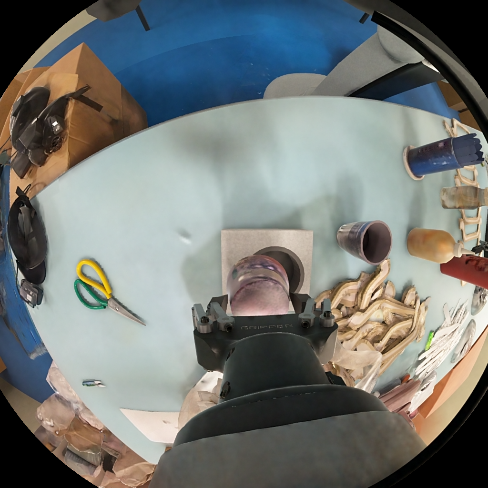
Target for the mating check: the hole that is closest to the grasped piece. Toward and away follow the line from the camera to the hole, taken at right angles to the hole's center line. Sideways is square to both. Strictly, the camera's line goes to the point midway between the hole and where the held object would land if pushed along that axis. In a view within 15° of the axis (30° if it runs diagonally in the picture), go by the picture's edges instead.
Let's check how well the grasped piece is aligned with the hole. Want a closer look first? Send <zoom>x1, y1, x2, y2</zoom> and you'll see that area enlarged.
<zoom>180, 180, 340, 340</zoom>
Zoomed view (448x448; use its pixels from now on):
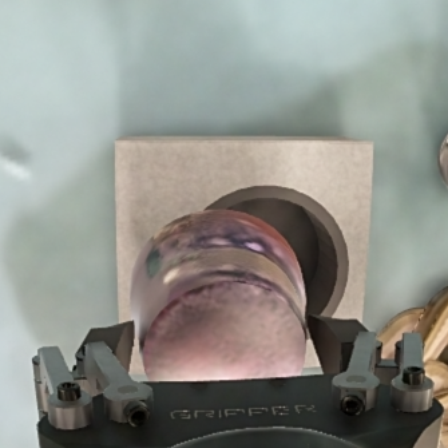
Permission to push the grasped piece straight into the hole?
Not yet. Swing the grasped piece's tail end 4 degrees to the right and 3 degrees toward the viewer, pivoting on its leading end. Shift the grasped piece 25.6 mm to the right and 15.1 mm away from the viewer. Then slide it straight in.
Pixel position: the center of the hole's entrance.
[263, 274]
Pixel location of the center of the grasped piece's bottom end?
[216, 293]
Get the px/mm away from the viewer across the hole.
1.7
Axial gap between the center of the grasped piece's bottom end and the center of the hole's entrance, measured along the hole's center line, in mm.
35.0 mm
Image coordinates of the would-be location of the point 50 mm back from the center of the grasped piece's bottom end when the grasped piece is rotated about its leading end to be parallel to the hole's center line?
[230, 334]
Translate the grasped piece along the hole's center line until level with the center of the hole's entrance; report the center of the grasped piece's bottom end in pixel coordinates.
[209, 272]
